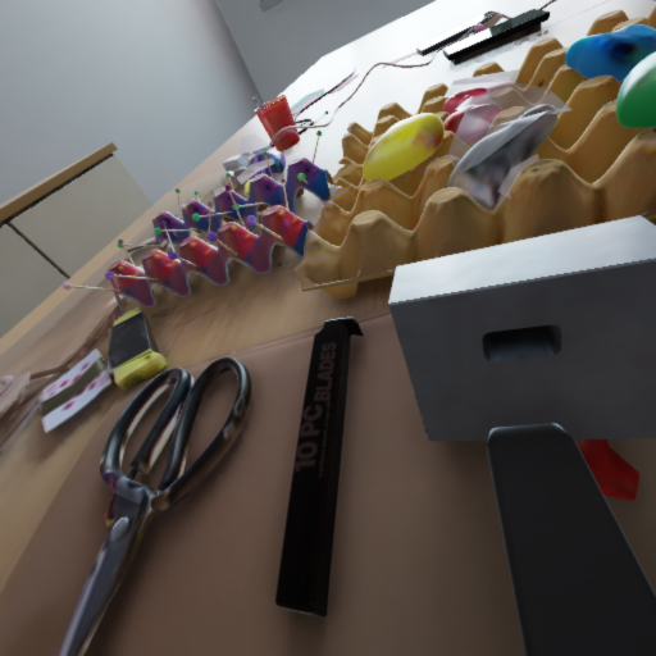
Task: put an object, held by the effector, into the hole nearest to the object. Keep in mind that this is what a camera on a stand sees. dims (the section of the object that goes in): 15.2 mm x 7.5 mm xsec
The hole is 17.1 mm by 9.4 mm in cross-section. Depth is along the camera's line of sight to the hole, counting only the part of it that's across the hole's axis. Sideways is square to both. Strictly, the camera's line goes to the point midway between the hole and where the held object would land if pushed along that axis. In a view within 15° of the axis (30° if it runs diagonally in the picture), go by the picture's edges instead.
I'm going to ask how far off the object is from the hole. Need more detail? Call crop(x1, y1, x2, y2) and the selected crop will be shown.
crop(256, 256, 656, 656)
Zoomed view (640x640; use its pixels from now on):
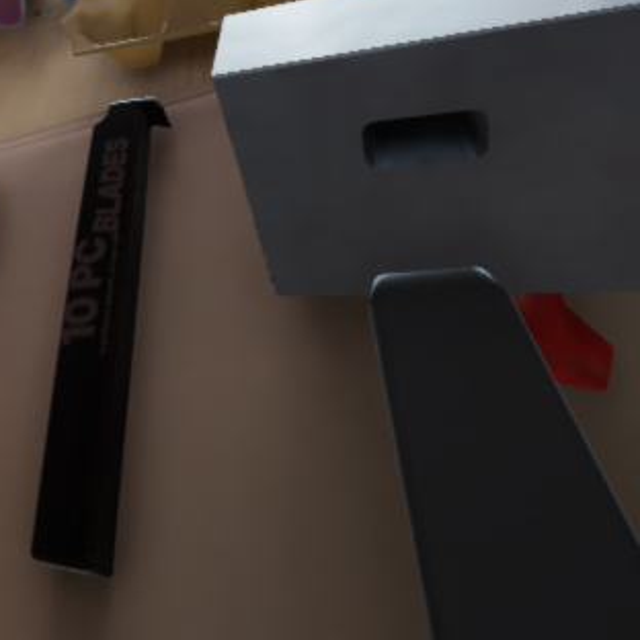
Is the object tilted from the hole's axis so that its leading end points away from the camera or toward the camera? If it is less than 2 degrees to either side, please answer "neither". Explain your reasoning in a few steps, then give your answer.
Leading end at (430, 289)
20 mm back along its center line: (483, 444)
If it were straight, that would be at (470, 457)
The difference has a component of 11.6 px toward the camera
At about 5.8 px/mm, that's 11.6 / 5.8 = 2.0 mm
Its back end leans asin(2.0 / 20) = 6° that way, so its leading end points away from the camera
Final answer: Away
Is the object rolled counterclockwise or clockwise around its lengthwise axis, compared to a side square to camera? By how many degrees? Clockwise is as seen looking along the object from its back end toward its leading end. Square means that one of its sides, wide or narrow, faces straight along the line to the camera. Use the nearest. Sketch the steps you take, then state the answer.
Across its leading end, its midline runs from (371, 293) to (493, 284)
Square to the camera, that would run from (372, 297) to (492, 279)
So it's rolled about 7° clockwise
Final answer: 7 degrees clockwise
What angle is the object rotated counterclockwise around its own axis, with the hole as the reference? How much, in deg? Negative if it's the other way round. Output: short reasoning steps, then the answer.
Across its leading end, its midline runs from (371, 293) to (493, 284)
Matched to the hole, that would run from (371, 292) to (493, 285)
So it's rolled about 1° counterclockwise
Final answer: 1
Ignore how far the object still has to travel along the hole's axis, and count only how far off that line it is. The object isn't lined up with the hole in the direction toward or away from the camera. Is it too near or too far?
Too far
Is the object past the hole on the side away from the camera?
Yes
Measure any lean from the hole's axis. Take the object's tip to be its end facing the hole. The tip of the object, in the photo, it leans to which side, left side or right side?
left
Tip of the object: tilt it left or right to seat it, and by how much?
Right by 4°
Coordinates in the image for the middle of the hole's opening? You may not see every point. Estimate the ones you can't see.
(423, 140)
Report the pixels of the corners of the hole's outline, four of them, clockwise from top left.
(359, 123), (488, 107), (489, 158), (366, 169)
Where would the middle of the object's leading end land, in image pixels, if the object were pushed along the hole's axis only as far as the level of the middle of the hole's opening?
(400, 163)
